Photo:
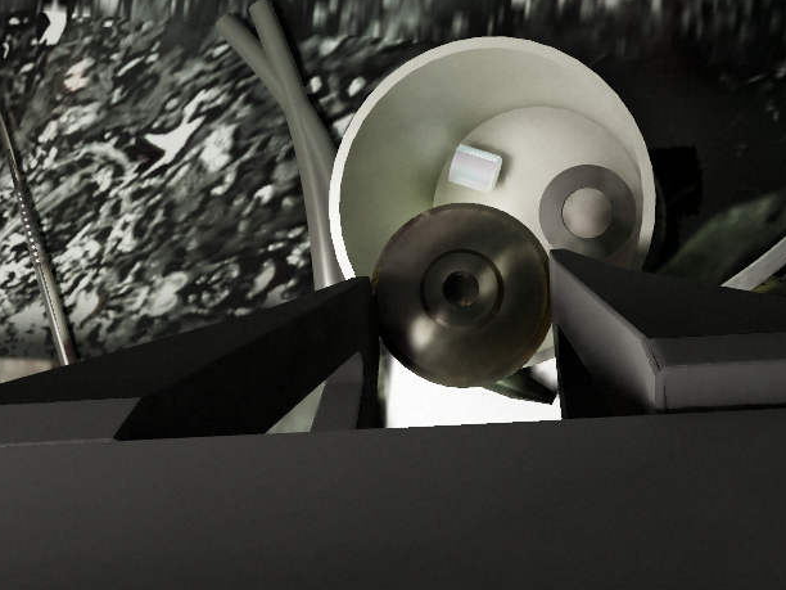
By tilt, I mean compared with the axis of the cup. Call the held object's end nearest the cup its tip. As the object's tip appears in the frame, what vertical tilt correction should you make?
Tip tilted up
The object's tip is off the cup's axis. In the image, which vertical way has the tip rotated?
Down
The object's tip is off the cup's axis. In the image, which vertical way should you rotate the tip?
Up
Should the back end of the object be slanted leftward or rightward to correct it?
It should be slanted leftward.
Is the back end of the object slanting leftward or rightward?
It slants rightward.
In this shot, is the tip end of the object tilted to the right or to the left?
It's tilted to the left.
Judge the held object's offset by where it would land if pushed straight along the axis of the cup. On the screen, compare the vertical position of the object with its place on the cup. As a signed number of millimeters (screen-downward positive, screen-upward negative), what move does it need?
-16.1 mm
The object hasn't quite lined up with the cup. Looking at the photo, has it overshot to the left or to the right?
It has overshot to the left.
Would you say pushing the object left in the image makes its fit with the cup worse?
Yes
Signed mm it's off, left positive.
1.7 mm
